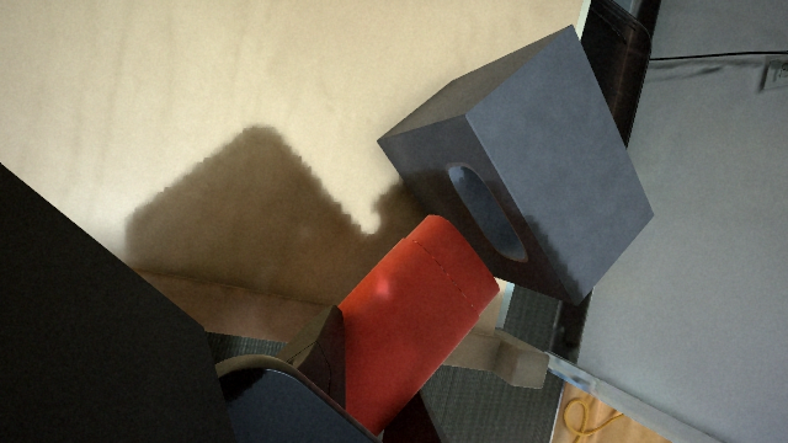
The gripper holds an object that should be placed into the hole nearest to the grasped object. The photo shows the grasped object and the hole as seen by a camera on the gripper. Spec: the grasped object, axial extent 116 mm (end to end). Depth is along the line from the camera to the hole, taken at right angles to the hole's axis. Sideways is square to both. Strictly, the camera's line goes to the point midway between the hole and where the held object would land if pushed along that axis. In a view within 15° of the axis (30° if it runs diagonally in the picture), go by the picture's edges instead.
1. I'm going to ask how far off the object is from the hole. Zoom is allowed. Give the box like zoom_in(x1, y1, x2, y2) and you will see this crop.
zoom_in(290, 73, 660, 443)
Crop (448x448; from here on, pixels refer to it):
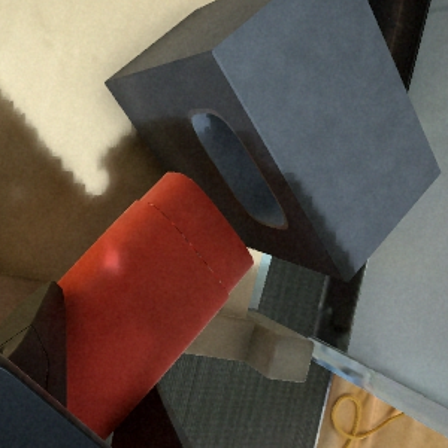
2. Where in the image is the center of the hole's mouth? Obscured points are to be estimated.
x=237, y=171
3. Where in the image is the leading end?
x=211, y=218
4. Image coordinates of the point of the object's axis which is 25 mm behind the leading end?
x=158, y=277
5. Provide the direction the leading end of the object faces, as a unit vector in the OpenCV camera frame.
[0.69, -0.68, 0.26]
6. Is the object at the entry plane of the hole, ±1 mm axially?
no
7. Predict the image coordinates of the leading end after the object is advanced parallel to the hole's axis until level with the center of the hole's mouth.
x=238, y=192
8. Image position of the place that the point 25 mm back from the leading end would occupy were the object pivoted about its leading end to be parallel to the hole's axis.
x=155, y=274
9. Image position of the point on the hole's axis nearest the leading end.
x=208, y=199
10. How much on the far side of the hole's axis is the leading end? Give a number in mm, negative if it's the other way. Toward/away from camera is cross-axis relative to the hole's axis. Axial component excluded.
10.4
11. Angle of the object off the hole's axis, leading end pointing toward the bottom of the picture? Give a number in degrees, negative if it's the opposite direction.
-3
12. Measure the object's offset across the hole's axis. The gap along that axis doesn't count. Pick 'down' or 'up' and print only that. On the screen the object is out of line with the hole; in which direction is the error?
down
